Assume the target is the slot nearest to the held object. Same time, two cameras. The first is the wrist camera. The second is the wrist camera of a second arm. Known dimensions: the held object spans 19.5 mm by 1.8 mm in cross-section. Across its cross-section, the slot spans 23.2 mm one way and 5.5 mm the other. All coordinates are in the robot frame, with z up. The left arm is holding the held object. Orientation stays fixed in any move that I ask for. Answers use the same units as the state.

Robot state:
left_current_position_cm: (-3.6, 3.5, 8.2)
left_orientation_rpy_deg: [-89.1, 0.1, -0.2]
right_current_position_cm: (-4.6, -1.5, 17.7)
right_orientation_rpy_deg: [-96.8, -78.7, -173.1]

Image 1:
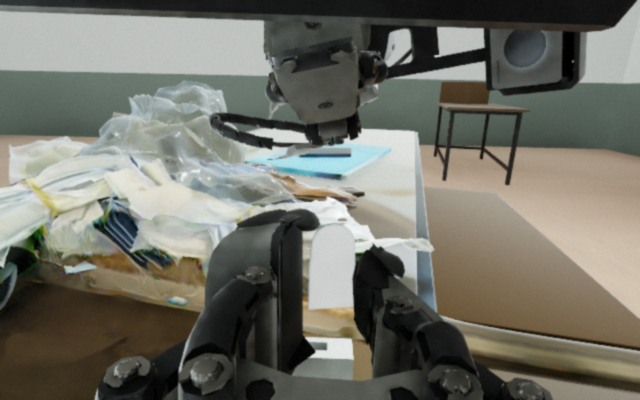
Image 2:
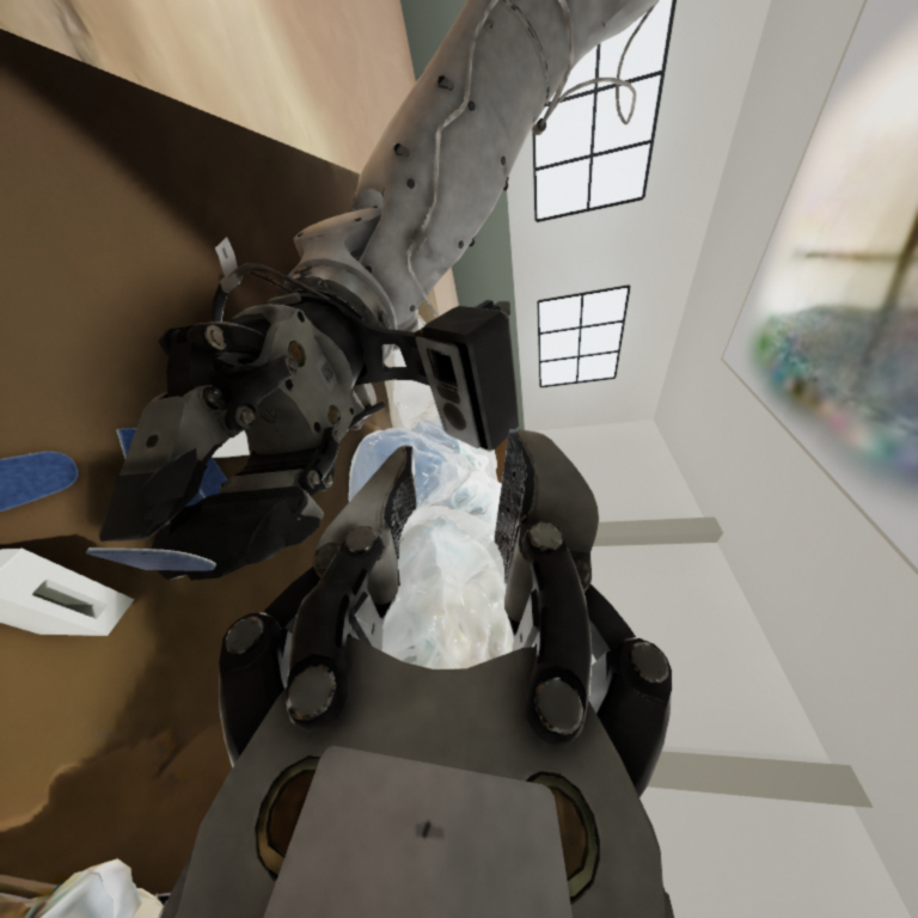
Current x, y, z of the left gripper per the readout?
(-3.6, 3.5, 8.2)
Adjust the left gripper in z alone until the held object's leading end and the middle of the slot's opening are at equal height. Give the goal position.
(-3.6, 3.5, 5.5)
